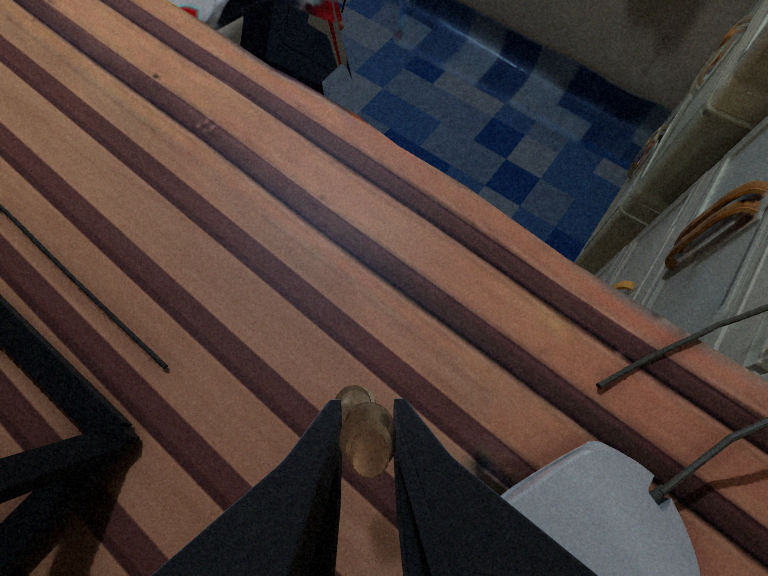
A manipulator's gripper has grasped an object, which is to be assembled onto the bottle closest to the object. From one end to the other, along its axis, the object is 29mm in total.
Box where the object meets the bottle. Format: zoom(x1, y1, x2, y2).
zoom(310, 350, 460, 500)
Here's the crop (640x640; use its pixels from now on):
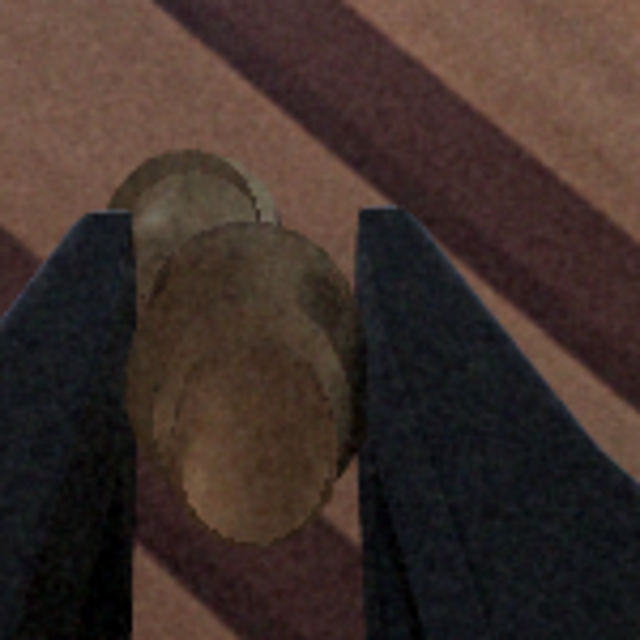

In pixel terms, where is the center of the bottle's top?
[183, 226]

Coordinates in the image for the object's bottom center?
[249, 335]

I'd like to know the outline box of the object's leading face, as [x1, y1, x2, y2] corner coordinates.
[137, 221, 360, 450]

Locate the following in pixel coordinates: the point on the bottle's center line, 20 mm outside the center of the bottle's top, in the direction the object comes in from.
[164, 182]

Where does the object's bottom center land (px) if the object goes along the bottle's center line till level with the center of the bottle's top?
[252, 346]

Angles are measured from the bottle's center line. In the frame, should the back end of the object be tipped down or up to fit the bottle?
up

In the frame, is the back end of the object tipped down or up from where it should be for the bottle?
down

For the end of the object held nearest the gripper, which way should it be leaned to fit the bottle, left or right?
left

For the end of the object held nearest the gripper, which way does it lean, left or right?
right

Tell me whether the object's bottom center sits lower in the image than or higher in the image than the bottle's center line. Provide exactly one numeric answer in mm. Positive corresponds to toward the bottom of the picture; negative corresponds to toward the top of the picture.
8
